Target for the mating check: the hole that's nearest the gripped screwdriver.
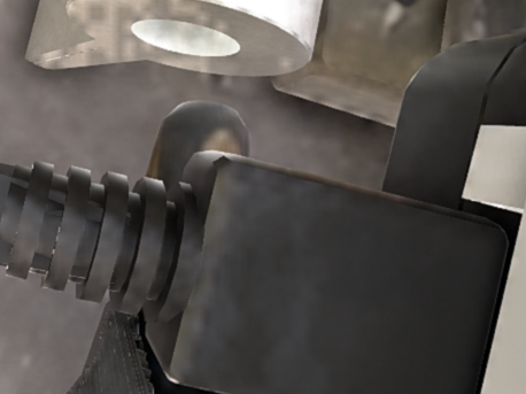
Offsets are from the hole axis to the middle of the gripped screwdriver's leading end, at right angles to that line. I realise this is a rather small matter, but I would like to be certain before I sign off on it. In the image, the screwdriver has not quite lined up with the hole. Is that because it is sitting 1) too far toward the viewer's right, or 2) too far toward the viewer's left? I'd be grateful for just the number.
1
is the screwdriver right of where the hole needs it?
yes
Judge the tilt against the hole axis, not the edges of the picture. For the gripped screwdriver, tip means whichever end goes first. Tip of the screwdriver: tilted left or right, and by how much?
Left by 2°
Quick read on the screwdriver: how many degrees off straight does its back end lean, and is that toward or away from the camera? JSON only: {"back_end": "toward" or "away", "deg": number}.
{"back_end": "toward", "deg": 14}
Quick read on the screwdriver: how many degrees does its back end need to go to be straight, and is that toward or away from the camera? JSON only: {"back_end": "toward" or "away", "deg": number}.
{"back_end": "away", "deg": 14}
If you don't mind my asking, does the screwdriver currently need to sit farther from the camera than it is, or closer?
closer
